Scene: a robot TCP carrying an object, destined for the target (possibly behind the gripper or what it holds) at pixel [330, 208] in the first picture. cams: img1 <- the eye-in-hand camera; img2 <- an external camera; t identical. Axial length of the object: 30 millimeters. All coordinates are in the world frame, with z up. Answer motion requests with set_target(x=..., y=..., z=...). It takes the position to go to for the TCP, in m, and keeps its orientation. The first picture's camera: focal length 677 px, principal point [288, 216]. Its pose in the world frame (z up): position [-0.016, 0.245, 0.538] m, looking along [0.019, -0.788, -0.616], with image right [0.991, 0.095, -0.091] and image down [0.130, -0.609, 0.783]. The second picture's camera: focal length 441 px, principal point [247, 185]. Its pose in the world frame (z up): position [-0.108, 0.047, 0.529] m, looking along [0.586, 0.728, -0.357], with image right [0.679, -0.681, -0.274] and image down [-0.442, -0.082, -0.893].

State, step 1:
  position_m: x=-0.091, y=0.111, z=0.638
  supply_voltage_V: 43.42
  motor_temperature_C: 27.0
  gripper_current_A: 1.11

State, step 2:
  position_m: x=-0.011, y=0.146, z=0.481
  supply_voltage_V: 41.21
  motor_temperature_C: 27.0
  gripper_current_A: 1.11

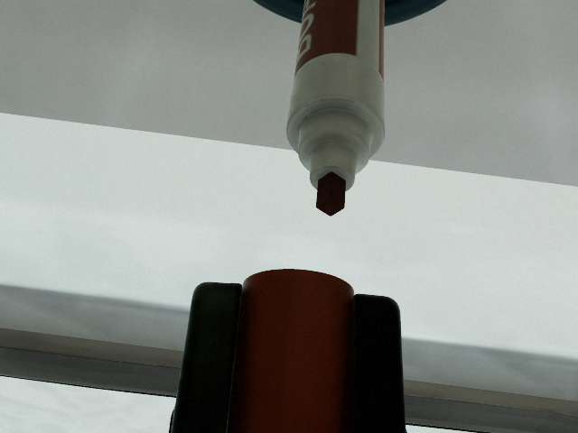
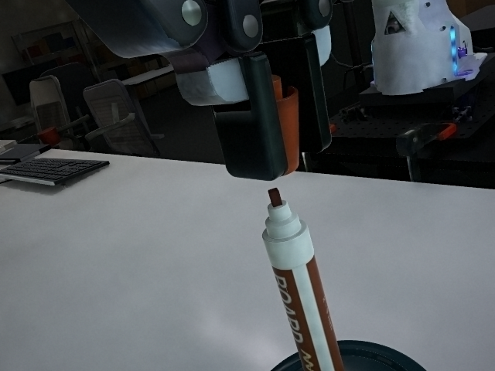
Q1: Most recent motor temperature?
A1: 27.0 C
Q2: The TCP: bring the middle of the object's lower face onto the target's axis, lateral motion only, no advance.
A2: set_target(x=-0.007, y=0.153, z=0.481)
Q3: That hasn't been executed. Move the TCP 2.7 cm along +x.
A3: set_target(x=0.016, y=0.146, z=0.481)
